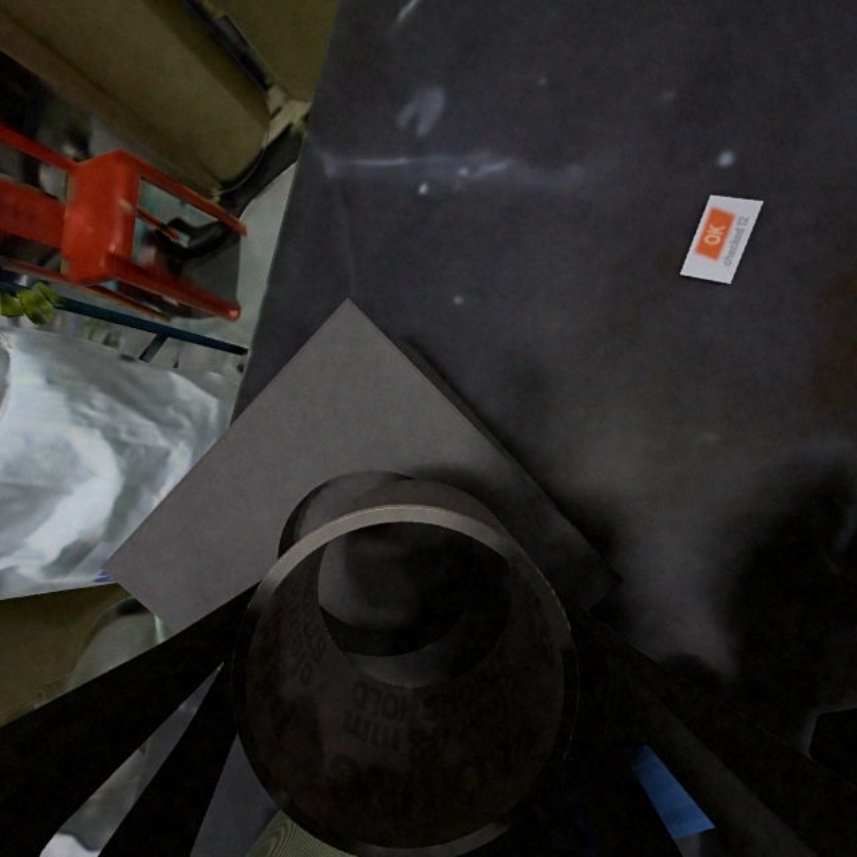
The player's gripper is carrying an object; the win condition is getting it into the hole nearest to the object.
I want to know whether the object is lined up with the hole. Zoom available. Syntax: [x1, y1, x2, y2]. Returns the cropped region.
[220, 387, 690, 857]
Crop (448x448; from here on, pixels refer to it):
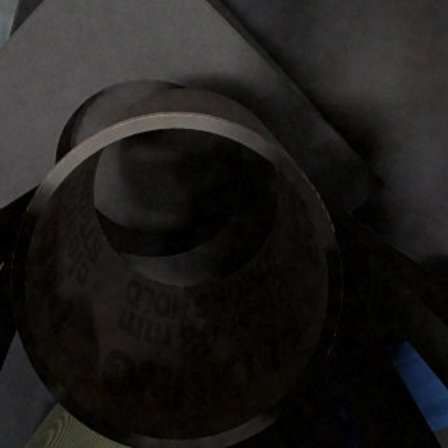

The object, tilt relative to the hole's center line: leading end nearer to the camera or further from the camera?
further

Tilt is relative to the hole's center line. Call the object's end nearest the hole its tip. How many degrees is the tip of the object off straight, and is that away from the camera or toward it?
10°, away from the camera
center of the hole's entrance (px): (149, 172)
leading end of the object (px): (185, 190)
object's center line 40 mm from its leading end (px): (178, 258)
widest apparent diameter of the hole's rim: 190 px
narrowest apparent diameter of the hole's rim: 176 px
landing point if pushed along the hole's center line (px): (187, 176)
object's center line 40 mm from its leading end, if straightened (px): (175, 281)
